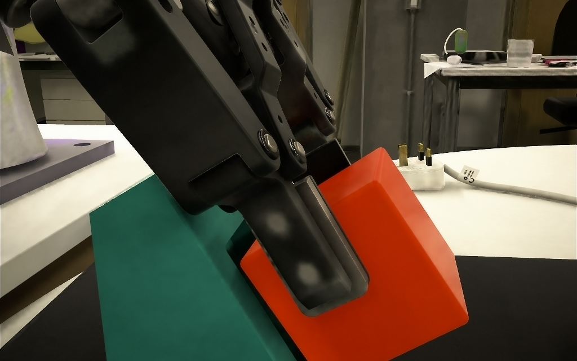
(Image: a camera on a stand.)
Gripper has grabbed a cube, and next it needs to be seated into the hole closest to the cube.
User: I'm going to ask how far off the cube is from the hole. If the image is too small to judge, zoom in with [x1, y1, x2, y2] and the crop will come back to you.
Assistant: [200, 51, 510, 361]
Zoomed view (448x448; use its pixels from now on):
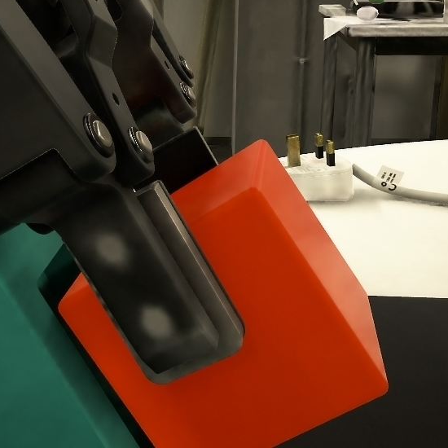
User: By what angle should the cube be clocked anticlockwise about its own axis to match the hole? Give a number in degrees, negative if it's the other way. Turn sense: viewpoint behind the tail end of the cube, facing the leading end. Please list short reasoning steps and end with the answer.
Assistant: Across its leading end, its midline runs from (82,266) to (197,429)
Matched to the hole, that would run from (81,267) to (197,428)
So it's rolled about 2° clockwise
=> 2
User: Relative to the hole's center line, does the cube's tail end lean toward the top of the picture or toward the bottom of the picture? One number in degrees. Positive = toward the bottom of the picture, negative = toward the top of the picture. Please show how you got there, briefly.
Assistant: Leading end at (140,349)
30 mm back along its center line: (245,291)
If it were straight, that would be at (249,297)
The difference has a component of 7.7 px toward the top of the picture
At about 4.4 px/mm, that's 7.7 / 4.4 = 1.8 mm
Its tail end leans asin(1.8 / 30) = 3° that way, so its leading end points toward the bottom of the picture
=> -3
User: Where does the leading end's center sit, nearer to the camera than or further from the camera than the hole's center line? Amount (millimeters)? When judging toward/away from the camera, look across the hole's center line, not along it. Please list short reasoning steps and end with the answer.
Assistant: Leading end at (140,349), hole at (119,329)
Gap along the axis ≈ 2.2 mm
Pushed straight in, it lands at (132,352)
Its miss has a component of 2.8 px further from the camera
Scale that way ≈ 1.52 px/mm
Offset = 2.8 / 1.52 = 1.8 mm
=> further, 1.8 mm
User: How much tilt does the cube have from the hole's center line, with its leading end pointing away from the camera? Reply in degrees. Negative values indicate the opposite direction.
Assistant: 2
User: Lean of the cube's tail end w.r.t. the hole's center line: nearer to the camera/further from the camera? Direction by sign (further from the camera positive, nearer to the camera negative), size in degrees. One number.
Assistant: -2
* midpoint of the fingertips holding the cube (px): (223,317)
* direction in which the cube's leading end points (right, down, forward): [-0.80, 0.51, 0.31]
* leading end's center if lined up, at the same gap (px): (126,325)
